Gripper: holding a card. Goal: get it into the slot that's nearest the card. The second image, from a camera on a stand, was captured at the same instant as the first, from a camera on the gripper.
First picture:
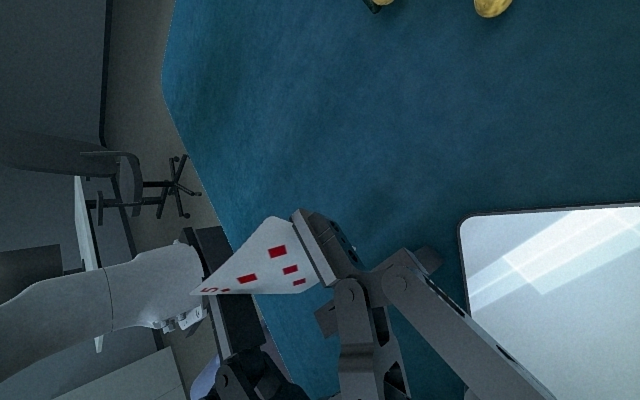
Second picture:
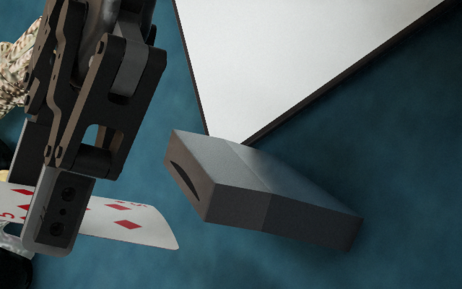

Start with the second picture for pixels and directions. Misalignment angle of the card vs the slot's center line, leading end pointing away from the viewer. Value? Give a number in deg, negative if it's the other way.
0.5
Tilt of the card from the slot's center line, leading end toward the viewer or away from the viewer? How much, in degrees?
Away, 0.5 degrees
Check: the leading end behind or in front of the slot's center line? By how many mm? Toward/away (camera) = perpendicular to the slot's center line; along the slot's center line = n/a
In front, 5 mm
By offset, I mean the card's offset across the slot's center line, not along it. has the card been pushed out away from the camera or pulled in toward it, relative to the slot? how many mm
pulled in toward the camera, 5 mm
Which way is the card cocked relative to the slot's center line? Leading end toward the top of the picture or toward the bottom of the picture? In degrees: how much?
Up, 0.1 degrees
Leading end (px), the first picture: [328, 273]
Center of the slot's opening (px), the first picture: [361, 290]
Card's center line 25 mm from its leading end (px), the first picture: [308, 270]
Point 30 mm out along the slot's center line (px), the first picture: [341, 289]
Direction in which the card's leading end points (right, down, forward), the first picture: [0.52, 0.31, 0.80]
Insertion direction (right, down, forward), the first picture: [0.51, 0.31, 0.80]
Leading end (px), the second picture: [166, 224]
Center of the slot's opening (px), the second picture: [185, 176]
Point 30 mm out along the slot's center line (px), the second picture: [124, 165]
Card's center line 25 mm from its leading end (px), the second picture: [114, 216]
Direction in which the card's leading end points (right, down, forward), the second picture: [0.92, 0.18, 0.36]
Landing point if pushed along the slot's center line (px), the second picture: [180, 226]
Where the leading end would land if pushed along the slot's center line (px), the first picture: [332, 273]
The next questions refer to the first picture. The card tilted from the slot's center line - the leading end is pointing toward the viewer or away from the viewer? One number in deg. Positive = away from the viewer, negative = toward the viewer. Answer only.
-0.3
